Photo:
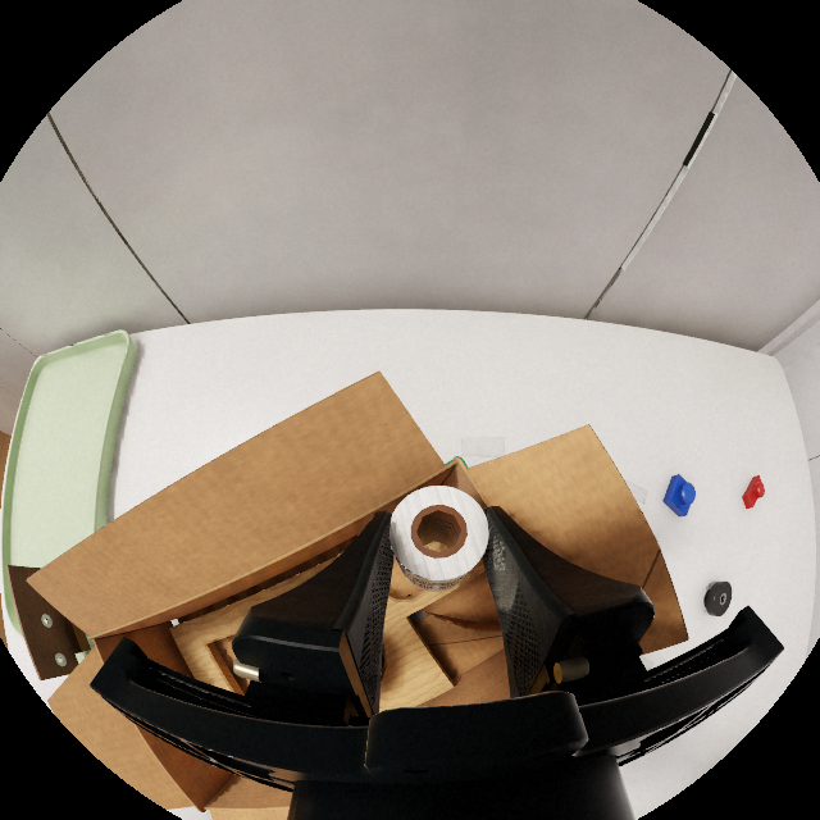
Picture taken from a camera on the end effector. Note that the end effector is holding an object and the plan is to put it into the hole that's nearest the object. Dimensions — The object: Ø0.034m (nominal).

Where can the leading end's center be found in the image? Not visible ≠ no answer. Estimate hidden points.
[435, 556]

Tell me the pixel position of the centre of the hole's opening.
[403, 570]

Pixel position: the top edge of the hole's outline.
[403, 538]

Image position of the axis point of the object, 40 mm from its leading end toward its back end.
[438, 535]

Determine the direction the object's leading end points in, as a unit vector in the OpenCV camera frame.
[0.05, 0.60, 0.80]

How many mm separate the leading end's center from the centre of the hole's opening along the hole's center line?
Unclear from nearly end-on: about 26 to 47 mm. A side view would settle it.

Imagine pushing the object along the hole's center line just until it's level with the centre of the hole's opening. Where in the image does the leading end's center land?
[429, 550]

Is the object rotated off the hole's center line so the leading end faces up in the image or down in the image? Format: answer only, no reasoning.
Down

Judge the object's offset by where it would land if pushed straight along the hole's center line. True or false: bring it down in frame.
True

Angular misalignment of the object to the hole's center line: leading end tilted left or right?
Right
